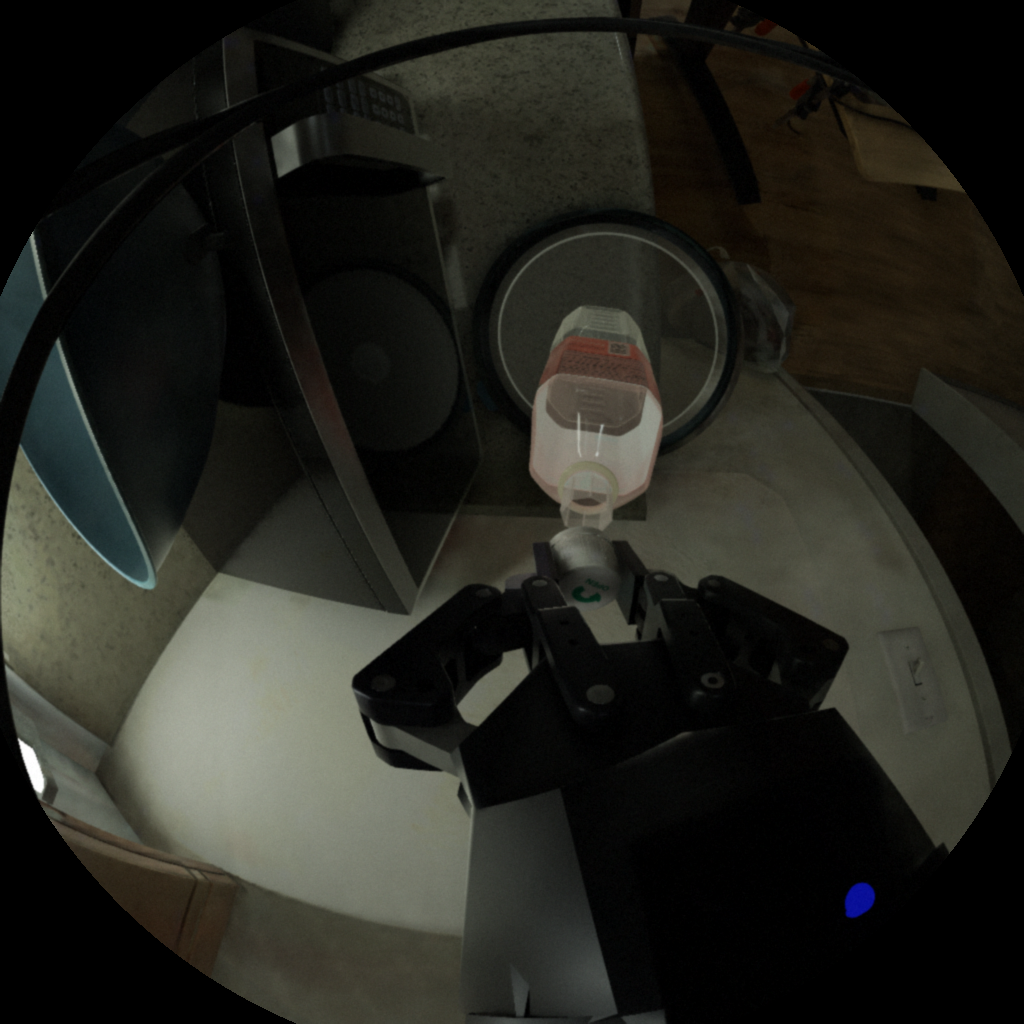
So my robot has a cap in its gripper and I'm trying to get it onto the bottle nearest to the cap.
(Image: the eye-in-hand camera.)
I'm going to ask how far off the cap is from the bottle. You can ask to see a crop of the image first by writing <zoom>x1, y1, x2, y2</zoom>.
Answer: <zoom>490, 450, 660, 620</zoom>
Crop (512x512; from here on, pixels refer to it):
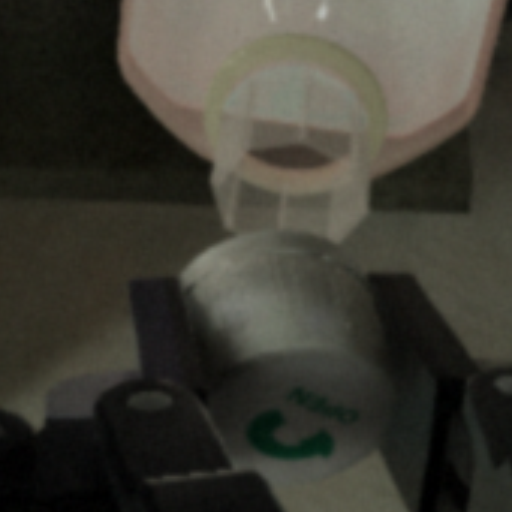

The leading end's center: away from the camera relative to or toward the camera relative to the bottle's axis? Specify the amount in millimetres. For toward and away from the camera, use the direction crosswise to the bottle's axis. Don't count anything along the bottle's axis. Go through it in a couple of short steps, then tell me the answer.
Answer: Leading end at (265, 307), bottle at (290, 198)
Gap along the axis ≈ 18.2 mm
Pushed straight on, it lands at (275, 226)
Its miss has a component of 29.0 px away from the camera
Scale that way ≈ 4.67 px/mm
Offset = 29.0 / 4.67 = 6.2 mm
So: away, 6.2 mm

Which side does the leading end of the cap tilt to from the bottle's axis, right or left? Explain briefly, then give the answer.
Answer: Leading end at (265, 307)
20 mm back along its center line: (284, 407)
If it were straight, that would be at (251, 412)
The difference has a component of 32.2 px right
At about 7.23 px/mm, that's 32.2 / 7.23 = 4.5 mm
Its back end leans asin(4.5 / 20) = 13° that way, so its leading end points left
So: left
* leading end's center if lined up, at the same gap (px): (281, 280)
